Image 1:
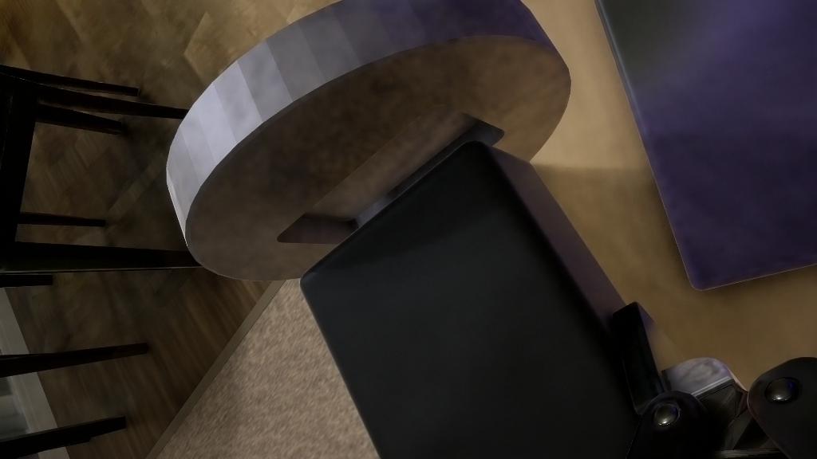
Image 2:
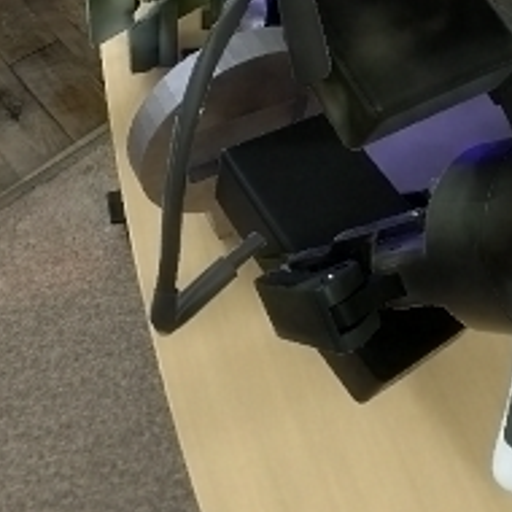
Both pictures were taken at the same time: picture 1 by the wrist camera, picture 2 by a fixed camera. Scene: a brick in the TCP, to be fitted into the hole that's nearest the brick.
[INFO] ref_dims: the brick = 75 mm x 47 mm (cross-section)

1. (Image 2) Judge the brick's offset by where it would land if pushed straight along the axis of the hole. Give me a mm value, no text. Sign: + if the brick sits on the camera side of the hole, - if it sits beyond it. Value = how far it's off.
3.1
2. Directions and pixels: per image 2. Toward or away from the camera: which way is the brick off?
Toward the camera
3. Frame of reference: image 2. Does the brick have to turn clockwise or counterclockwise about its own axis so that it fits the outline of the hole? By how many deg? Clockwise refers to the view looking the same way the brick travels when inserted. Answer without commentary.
counterclockwise, 2.6°
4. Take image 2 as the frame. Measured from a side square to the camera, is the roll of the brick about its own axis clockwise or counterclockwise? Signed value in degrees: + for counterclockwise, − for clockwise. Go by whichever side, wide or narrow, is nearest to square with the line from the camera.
-29.1
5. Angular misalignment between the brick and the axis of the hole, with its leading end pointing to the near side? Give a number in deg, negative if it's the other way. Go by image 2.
3.0
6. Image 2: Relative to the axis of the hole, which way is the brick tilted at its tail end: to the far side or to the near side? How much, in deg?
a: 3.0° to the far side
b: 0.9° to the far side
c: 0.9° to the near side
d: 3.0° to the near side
a
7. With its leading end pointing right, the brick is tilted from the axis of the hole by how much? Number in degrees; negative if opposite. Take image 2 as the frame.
-1.2
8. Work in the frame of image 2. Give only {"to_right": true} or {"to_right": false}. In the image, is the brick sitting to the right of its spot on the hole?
{"to_right": true}
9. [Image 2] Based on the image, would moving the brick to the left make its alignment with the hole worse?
No
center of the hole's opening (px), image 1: [391, 186]
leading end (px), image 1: [412, 215]
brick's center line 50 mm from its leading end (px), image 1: [490, 354]
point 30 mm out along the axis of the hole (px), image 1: [428, 262]
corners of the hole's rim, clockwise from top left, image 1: [270, 242], [437, 100], [509, 133], [360, 245]
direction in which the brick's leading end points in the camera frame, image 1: [-0.46, -0.83, 0.31]
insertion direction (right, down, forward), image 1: [-0.41, -0.85, 0.33]
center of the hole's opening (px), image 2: [248, 139]
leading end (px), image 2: [270, 150]
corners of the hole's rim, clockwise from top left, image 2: [190, 134], [309, 92], [297, 144], [188, 185]
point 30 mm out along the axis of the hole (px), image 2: [273, 177]
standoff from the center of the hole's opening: 15.7 mm
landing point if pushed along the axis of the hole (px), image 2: [257, 130]
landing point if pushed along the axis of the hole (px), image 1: [392, 176]
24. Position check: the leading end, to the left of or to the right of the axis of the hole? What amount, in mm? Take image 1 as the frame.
right, 1.9 mm
